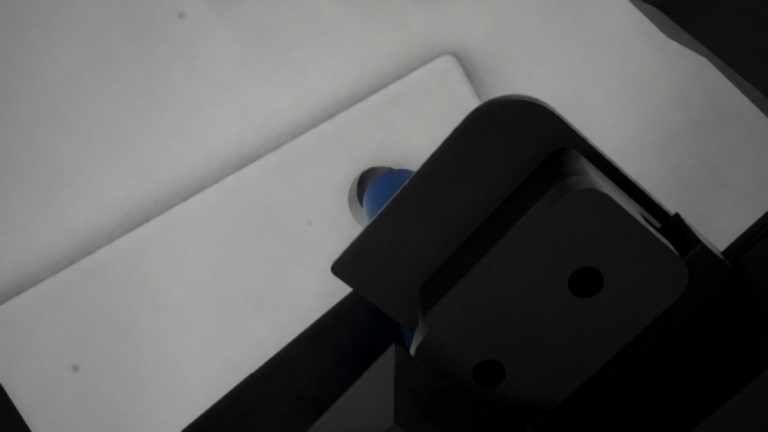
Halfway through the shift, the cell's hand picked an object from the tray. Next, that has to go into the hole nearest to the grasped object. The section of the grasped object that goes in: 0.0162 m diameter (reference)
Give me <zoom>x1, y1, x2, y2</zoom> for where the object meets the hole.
<zoom>320, 110, 490, 280</zoom>
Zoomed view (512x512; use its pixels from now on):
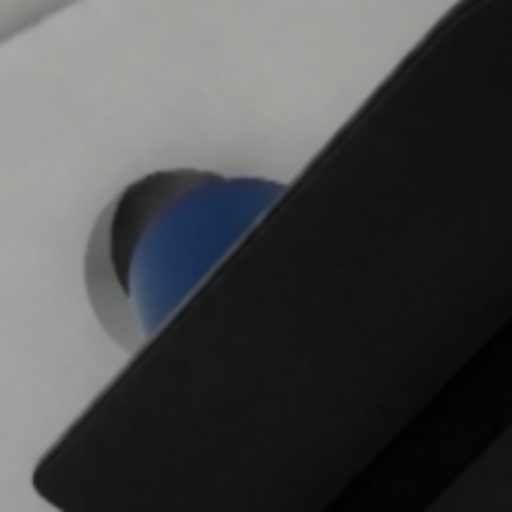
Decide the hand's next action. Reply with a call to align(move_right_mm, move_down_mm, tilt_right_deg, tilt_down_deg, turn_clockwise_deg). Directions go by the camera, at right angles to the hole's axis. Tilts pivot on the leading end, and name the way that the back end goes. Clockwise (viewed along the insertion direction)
align(-4.8, 2.7, -17, -20, 0)
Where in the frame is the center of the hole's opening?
x=187, y=271
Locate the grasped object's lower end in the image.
x=231, y=267
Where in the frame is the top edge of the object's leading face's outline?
x=240, y=173
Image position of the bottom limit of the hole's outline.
x=187, y=372
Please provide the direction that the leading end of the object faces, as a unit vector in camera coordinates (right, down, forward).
[-0.19, -0.51, 0.84]
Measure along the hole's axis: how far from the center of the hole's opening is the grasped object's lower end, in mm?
Hard to tell when looking along the axis: about 0 to 16 mm. A side view would help.
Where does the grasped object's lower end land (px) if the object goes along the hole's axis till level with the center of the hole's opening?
x=246, y=240
